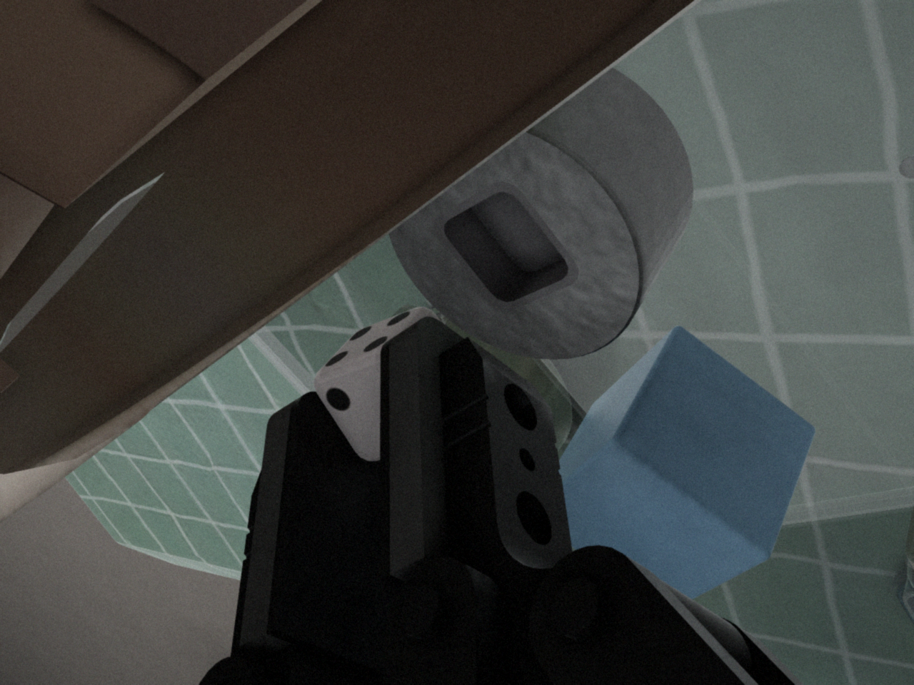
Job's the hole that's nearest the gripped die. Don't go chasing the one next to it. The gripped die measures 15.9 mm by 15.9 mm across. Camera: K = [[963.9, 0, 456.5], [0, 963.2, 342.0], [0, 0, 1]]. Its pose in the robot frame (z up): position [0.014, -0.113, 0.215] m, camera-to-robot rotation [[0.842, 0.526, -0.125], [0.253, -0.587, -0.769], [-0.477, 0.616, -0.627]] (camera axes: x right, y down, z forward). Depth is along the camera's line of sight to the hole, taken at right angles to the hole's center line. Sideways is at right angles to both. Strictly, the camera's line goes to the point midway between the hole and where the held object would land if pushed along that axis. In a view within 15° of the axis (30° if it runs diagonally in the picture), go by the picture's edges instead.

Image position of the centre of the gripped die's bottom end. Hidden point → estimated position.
(418, 356)
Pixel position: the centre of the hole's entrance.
(504, 249)
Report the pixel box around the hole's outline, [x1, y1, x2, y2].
[437, 185, 575, 306]
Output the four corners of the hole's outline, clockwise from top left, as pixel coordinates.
(437, 226), (507, 185), (575, 273), (501, 306)
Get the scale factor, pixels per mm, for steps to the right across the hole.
5.8
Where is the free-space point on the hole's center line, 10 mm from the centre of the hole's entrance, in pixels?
(477, 282)
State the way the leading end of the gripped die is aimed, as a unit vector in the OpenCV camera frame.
[0.38, -0.49, 0.79]
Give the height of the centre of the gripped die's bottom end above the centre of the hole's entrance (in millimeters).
30.9
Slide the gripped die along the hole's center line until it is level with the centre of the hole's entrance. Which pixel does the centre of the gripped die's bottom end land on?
(509, 243)
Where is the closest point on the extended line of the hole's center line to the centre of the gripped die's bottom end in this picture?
(413, 362)
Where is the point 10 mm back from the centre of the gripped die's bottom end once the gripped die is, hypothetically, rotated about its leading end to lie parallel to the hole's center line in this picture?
(383, 399)
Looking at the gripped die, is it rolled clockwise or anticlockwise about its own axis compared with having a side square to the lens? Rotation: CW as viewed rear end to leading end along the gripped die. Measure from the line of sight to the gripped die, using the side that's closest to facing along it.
Clockwise
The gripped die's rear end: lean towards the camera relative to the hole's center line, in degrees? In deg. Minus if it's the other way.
13
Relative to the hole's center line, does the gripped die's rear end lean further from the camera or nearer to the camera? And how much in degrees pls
13° nearer
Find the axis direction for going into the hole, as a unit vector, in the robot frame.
[0.00, 0.00, -1.00]
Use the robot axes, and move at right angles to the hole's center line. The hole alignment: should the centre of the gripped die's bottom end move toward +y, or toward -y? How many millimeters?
1.9 mm -y
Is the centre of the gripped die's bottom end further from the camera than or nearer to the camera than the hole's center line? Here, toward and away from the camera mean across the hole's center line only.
Nearer
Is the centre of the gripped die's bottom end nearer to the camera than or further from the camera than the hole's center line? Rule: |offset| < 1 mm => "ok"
Nearer
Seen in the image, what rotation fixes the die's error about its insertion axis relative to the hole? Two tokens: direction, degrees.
anticlockwise 7
